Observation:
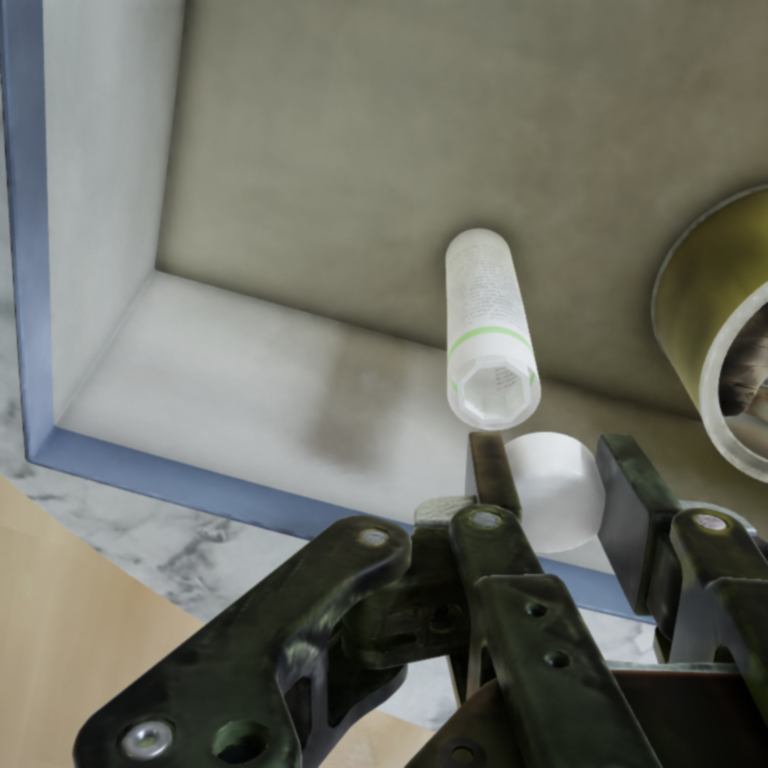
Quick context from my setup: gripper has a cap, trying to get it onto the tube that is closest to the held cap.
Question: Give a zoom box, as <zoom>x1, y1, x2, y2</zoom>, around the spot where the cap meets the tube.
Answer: <zoom>390, 310, 640, 560</zoom>
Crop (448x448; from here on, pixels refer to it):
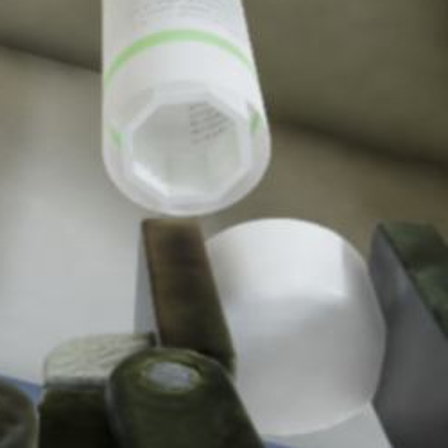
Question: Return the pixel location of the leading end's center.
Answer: [273, 295]
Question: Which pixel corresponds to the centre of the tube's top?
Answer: [186, 149]
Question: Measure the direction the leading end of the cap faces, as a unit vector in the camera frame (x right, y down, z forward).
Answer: [0.05, -0.49, 0.87]
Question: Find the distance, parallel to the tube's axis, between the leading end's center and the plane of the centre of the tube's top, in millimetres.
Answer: 27 mm
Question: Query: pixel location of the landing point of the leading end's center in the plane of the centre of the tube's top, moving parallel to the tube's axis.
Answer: [250, 182]
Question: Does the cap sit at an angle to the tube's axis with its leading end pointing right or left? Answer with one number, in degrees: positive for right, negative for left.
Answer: -1
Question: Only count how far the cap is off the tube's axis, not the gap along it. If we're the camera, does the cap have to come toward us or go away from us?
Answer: toward us
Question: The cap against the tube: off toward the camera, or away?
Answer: away
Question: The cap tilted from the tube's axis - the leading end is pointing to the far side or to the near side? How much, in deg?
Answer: 1 degree to the far side
